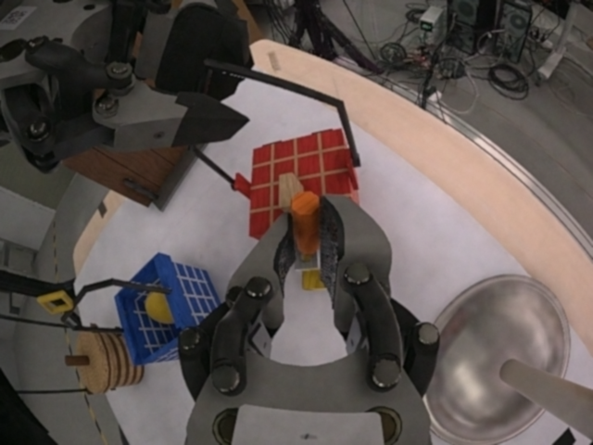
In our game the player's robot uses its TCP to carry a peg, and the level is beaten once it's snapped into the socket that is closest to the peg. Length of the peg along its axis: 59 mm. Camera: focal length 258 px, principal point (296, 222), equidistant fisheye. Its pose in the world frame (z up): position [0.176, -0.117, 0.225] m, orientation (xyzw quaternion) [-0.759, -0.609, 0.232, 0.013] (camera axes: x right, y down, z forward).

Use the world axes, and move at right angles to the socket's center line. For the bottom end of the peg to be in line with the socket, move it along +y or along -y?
-y
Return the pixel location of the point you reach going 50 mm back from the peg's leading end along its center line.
(305, 212)
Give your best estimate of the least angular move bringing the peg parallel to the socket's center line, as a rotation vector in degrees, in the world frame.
[16, 9, 0]
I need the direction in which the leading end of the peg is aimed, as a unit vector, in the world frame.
[0.16, -0.28, -0.95]
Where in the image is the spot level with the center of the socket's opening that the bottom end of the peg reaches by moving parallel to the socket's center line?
(310, 254)
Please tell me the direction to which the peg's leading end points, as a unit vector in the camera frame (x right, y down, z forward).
[0.08, 0.50, 0.86]
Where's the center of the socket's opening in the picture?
(305, 255)
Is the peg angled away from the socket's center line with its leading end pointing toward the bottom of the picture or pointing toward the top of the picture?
Down
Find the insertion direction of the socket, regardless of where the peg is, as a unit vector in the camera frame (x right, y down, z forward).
[0.34, 0.30, 0.89]
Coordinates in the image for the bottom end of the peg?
(309, 254)
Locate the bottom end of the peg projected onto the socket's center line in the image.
(305, 255)
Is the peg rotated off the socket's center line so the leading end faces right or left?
Left
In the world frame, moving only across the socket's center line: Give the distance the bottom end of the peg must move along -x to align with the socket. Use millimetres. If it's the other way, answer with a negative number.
0.4
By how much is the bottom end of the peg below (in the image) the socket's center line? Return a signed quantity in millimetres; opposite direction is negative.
-0.1
